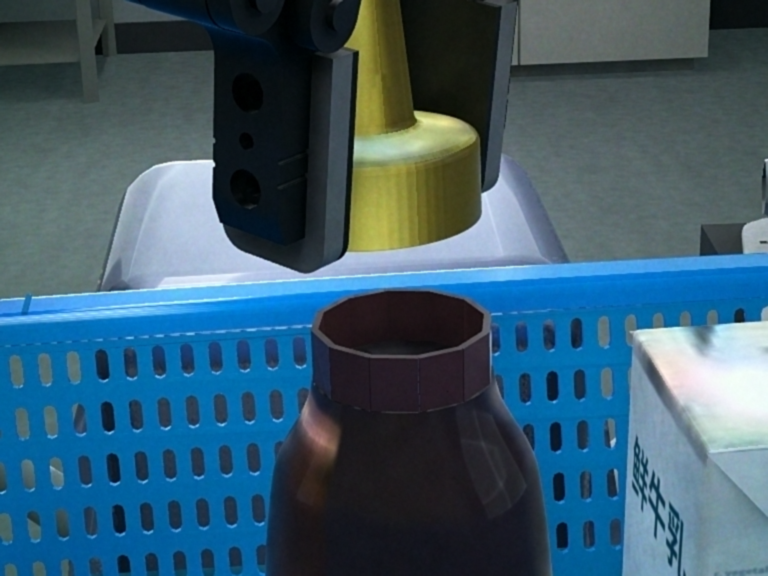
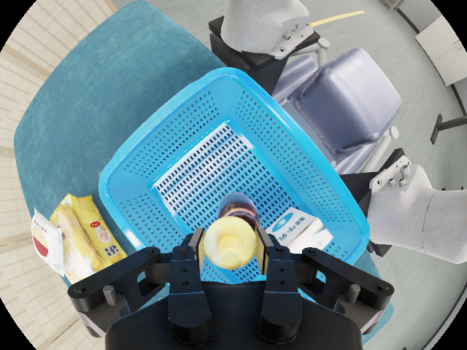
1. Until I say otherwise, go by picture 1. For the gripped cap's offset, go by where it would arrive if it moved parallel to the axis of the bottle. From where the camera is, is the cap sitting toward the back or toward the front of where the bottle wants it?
front

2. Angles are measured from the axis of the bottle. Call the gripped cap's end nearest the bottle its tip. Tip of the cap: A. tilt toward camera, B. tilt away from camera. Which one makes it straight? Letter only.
B

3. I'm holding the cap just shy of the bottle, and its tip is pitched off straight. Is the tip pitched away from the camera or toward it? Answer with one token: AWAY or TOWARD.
TOWARD

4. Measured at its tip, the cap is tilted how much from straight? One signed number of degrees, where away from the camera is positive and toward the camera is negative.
-2°

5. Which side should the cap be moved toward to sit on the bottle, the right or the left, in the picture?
right

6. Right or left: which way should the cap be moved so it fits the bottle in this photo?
right
